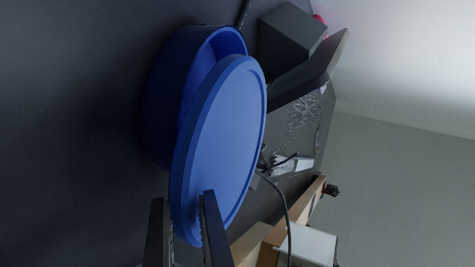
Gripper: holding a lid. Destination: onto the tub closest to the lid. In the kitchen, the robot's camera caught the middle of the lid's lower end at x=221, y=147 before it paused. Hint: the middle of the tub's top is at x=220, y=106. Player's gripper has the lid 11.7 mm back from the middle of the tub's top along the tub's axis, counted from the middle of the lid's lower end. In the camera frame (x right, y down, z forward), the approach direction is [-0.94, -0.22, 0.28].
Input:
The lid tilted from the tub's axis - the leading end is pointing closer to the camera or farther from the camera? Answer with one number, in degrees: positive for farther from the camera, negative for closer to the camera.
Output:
0
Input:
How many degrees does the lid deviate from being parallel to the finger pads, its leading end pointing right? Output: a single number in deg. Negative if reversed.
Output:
-55
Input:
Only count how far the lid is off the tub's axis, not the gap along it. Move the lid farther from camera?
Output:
Yes
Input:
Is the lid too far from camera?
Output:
No
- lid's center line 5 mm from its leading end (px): x=229, y=149
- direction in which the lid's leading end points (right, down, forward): [-0.93, -0.22, 0.28]
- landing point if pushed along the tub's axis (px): x=201, y=141
